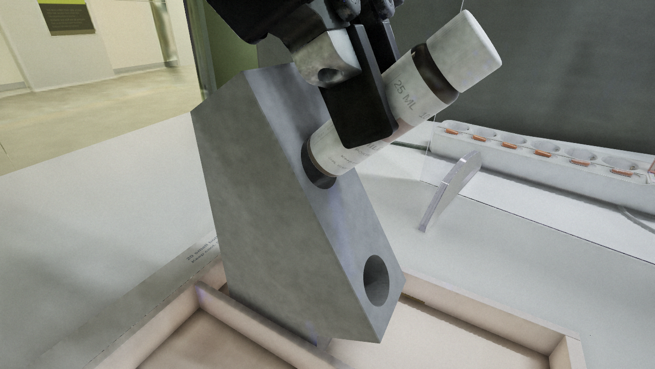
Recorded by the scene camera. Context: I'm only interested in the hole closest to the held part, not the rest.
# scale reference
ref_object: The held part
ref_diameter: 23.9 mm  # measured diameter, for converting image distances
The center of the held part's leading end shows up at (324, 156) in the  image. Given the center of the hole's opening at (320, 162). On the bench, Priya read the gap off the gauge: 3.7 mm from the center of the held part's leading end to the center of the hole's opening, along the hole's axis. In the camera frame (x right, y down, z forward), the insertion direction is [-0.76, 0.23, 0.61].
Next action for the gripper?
Swing the held part's rear end 13° down in the image and 2° farther from the camera, pivoting on its leading end. Move the held part 2.0 mm down in the image. Then slide it straight in.
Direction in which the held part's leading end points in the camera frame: [-0.64, 0.42, 0.64]
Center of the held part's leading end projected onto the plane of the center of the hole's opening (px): (319, 158)
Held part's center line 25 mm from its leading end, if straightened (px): (368, 139)
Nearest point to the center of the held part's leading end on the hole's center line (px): (326, 160)
